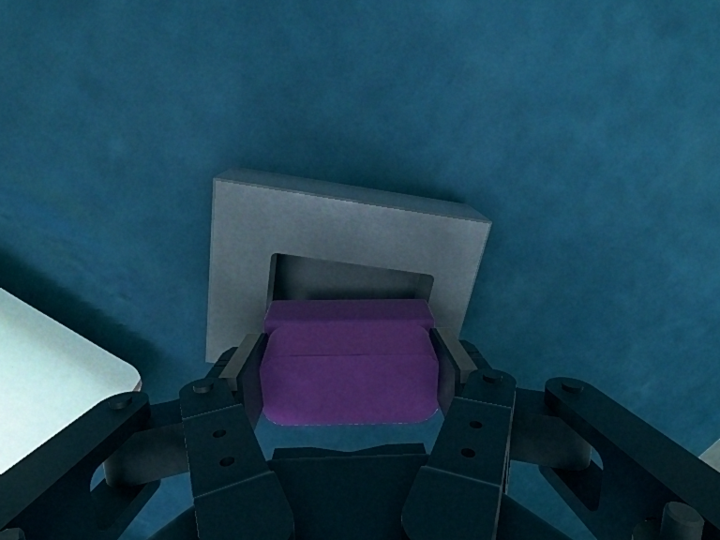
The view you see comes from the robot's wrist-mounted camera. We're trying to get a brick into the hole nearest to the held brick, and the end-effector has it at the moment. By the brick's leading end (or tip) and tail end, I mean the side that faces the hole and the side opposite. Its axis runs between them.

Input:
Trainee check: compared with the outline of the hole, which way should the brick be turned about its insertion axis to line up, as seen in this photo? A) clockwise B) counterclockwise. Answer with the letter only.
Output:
A
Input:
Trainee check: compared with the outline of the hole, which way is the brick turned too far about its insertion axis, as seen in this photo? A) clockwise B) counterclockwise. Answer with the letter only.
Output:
B
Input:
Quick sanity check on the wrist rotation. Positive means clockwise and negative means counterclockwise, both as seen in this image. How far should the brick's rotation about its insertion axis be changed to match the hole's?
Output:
9°
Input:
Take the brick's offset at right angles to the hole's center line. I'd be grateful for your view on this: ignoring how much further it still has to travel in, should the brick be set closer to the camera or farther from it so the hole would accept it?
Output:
closer
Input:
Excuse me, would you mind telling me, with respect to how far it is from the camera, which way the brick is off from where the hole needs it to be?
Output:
Too far from the camera
